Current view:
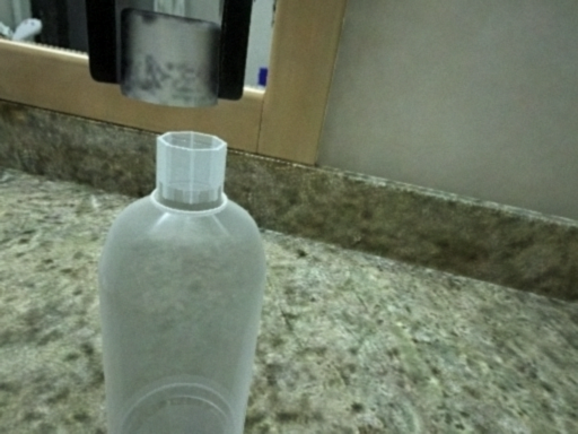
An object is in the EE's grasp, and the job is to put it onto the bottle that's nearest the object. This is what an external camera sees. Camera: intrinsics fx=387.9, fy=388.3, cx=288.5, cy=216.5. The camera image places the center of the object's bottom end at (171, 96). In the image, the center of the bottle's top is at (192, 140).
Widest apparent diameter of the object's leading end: 99 px
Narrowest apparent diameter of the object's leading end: 17 px
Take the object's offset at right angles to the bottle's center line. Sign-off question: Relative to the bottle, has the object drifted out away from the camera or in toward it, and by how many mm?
In toward the camera, 7 mm
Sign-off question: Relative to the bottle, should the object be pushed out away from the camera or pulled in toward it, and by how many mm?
Out away from the camera, 7 mm
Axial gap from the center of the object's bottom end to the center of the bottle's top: 15 mm
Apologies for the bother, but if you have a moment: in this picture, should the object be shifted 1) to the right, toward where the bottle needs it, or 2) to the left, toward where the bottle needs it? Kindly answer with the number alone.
1
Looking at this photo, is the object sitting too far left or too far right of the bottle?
It's sitting too far left.
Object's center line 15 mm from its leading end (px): (172, 43)
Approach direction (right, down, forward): [-0.16, 0.89, 0.43]
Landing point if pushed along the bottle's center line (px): (169, 144)
